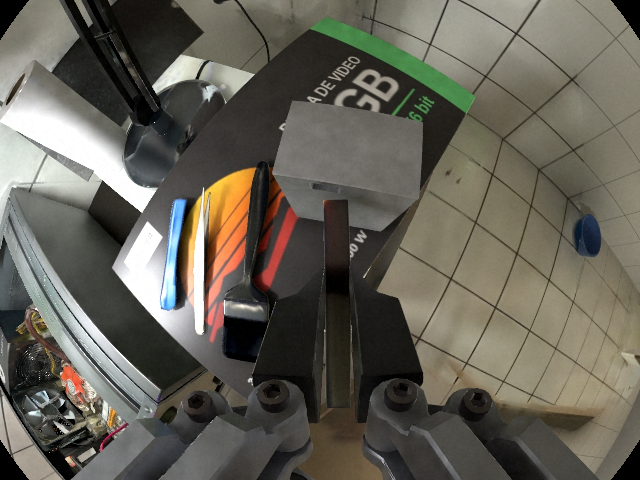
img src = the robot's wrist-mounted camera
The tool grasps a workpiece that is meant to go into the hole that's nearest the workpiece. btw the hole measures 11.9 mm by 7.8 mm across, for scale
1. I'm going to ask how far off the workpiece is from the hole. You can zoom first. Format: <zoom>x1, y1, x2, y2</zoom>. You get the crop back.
<zoom>290, 160, 410, 280</zoom>
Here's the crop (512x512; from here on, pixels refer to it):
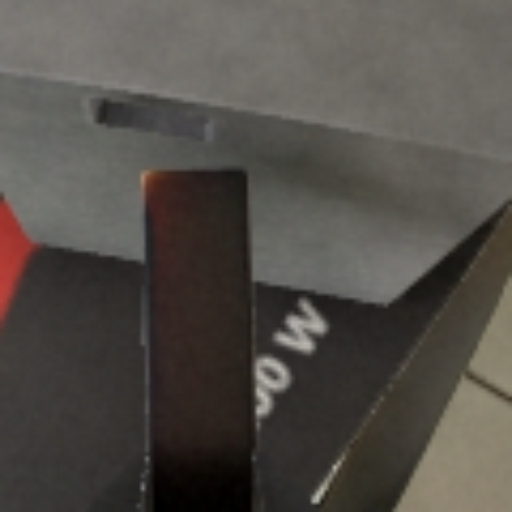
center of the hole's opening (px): [152, 120]
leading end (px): [195, 175]
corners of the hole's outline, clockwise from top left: [89, 97], [215, 117], [212, 143], [94, 123]
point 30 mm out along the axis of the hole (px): [94, 431]
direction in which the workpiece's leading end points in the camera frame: [-0.01, -0.99, 0.13]
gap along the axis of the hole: 3.8 mm
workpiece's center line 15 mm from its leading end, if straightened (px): [167, 325]
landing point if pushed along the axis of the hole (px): [201, 138]
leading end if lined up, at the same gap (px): [145, 157]

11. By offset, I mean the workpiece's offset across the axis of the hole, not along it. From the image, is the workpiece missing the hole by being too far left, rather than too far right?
No

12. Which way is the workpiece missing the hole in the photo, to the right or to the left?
It's missing it to the right.

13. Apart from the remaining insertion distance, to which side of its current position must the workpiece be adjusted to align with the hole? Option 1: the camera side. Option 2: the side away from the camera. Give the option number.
1

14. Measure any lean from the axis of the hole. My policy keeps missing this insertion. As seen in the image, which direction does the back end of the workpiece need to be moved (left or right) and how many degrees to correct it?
Left, 11 degrees

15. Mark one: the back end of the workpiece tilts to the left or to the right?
right
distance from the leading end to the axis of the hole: 5.6 mm
